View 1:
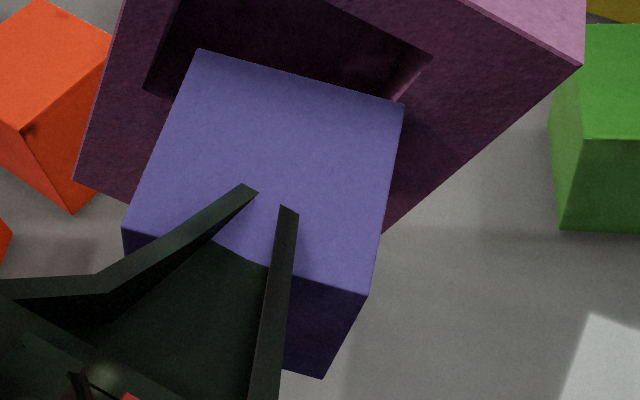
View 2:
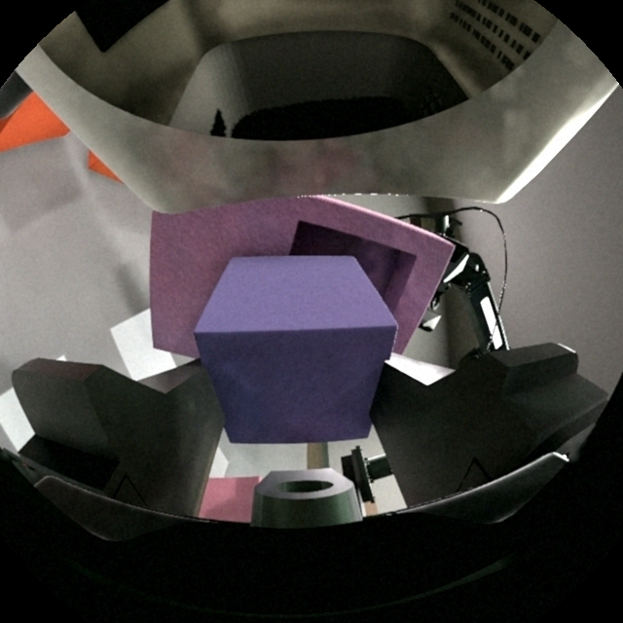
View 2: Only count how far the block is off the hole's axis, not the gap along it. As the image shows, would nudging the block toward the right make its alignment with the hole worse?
No
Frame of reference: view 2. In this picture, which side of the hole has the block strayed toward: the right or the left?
It has strayed toward the left.
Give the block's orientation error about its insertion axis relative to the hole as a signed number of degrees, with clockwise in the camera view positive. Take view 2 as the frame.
-14°
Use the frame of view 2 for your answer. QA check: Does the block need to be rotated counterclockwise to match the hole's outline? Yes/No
No
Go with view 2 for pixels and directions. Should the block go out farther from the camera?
No
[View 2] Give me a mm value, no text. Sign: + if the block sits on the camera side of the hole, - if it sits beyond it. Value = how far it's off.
-2.0
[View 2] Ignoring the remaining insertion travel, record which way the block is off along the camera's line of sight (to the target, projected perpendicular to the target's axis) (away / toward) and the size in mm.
Away, 2.0 mm
